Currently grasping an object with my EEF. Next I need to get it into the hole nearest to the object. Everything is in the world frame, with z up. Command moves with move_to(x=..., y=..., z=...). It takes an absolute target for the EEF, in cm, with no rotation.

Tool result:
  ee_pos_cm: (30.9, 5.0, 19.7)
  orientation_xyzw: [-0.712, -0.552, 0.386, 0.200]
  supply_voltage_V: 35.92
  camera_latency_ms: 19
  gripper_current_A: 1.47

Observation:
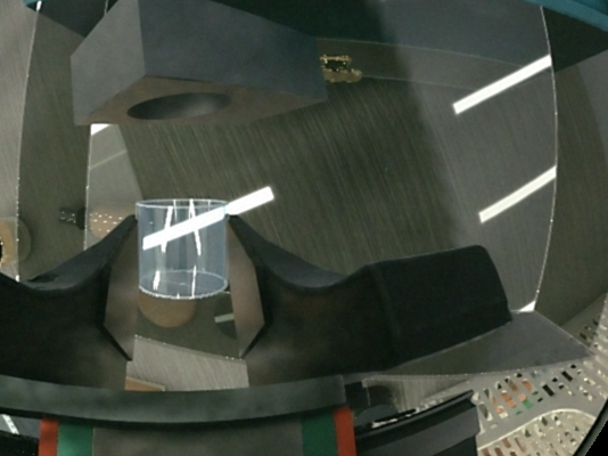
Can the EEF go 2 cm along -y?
move_to(x=30.9, y=3.0, z=19.7)
